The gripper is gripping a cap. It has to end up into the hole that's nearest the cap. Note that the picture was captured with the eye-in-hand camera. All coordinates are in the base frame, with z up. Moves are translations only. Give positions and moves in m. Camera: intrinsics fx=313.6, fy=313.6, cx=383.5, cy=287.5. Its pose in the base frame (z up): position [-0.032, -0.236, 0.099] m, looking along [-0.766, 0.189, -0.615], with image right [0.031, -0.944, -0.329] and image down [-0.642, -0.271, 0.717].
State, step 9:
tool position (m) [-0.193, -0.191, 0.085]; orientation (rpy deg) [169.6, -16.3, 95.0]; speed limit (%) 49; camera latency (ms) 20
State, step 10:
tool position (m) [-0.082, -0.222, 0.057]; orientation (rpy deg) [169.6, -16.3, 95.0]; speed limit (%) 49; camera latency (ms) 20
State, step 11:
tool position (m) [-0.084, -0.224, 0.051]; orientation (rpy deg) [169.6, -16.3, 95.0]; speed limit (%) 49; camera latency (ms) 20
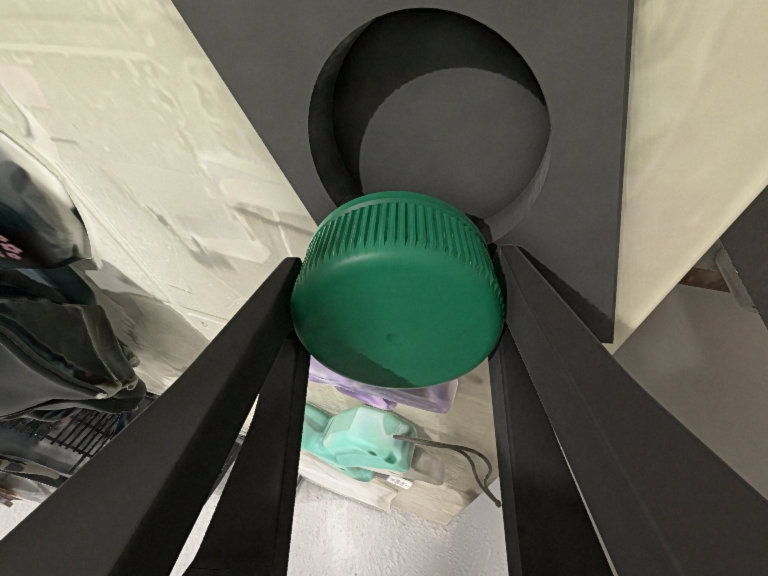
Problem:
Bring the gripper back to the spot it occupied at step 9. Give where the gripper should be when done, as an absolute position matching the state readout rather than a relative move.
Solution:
[-0.193, -0.191, 0.085]
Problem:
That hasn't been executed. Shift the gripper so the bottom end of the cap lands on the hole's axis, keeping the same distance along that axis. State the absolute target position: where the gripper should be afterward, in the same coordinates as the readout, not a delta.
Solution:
[-0.060, -0.224, 0.051]
